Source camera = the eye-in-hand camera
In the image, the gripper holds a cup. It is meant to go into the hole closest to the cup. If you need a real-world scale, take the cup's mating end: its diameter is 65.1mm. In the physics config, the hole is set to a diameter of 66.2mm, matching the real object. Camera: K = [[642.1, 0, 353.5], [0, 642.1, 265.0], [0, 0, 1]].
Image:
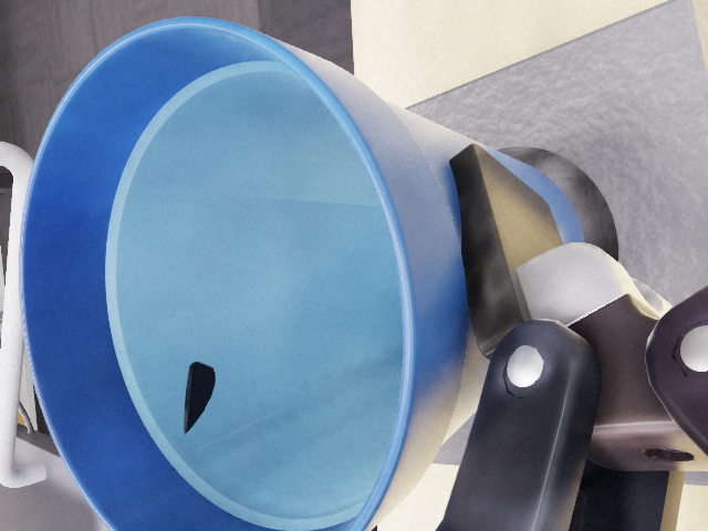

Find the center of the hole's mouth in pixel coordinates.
(514, 251)

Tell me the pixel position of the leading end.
(486, 257)

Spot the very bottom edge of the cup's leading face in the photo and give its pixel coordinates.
(503, 355)

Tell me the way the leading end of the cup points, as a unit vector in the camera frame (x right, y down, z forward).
[0.57, -0.08, 0.82]

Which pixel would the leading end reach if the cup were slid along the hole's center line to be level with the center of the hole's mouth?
(516, 251)

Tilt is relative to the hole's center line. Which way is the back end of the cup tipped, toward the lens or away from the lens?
Toward the lens

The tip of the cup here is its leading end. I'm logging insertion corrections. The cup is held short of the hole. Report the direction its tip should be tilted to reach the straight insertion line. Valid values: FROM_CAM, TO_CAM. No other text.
TO_CAM

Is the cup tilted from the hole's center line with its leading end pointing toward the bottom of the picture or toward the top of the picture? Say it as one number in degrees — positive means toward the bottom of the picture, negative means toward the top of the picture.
0
